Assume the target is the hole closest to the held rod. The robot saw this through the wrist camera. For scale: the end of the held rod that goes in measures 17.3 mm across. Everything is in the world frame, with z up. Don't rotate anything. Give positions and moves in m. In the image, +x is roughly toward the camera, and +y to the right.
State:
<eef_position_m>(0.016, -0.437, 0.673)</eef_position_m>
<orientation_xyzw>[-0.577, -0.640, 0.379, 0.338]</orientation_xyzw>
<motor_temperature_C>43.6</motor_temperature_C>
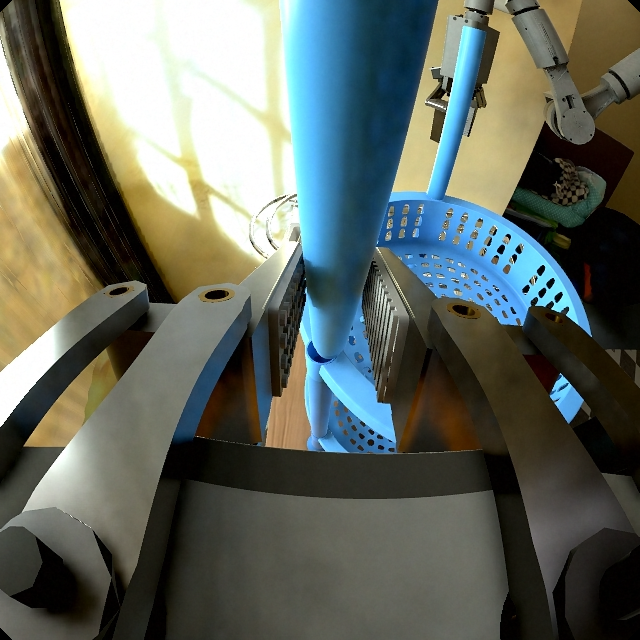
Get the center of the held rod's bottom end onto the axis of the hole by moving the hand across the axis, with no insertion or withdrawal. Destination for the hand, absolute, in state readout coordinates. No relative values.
(0.017, -0.441, 0.673)
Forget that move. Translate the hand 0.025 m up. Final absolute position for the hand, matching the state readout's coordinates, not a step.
(0.016, -0.437, 0.698)
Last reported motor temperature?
43.6 C
